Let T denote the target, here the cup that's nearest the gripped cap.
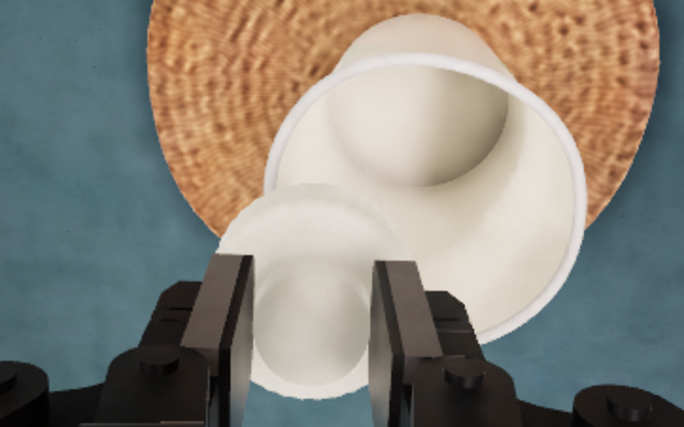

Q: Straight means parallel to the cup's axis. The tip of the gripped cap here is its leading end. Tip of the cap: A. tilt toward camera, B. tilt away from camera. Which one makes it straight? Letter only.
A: A
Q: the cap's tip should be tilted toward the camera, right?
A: yes
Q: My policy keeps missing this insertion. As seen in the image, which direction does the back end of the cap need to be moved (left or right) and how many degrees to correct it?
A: Left, 4 degrees
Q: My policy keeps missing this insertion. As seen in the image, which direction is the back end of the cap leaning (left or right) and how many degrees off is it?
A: Right, 4 degrees
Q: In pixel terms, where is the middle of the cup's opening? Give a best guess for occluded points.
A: [421, 212]
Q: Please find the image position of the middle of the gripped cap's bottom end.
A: [312, 280]
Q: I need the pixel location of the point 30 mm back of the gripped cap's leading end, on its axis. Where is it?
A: [311, 336]
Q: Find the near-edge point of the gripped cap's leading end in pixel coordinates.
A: [314, 181]
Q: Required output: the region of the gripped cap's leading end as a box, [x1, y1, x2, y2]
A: [212, 182, 413, 375]
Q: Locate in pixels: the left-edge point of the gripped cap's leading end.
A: [212, 277]
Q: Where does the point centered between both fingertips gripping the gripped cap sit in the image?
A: [311, 328]
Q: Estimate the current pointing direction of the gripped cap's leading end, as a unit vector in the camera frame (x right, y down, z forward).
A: [0.01, -0.18, 0.98]
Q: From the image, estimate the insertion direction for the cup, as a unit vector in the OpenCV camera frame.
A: [0.08, -0.36, 0.93]
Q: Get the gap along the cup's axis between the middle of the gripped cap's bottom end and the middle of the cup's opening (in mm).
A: 35 mm
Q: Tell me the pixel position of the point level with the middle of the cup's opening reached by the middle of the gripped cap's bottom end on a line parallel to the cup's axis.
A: [324, 207]
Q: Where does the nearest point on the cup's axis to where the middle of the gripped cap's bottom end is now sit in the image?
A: [426, 287]
